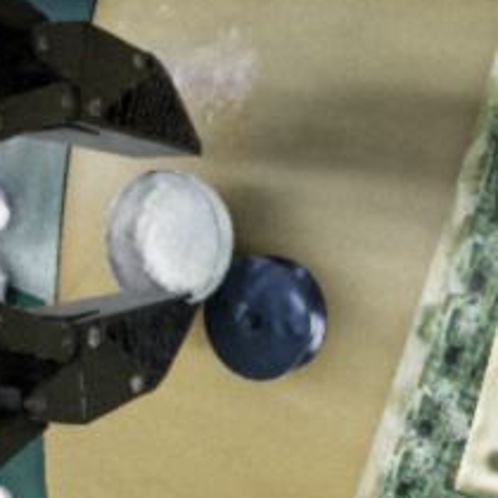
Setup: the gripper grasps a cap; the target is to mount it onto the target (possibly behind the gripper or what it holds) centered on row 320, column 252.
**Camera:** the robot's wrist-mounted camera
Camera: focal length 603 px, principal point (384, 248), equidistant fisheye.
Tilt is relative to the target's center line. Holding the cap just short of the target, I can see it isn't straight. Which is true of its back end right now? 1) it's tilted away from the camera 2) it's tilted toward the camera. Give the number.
2
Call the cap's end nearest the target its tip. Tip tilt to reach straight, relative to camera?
10° toward the camera.
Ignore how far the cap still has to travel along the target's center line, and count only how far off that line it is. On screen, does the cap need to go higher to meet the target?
No
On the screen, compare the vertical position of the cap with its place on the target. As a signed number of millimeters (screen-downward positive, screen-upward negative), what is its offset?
-29.8 mm
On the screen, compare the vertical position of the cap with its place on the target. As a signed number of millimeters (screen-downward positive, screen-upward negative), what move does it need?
+29.8 mm
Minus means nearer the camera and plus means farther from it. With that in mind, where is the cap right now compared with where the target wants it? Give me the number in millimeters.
+24.4 mm
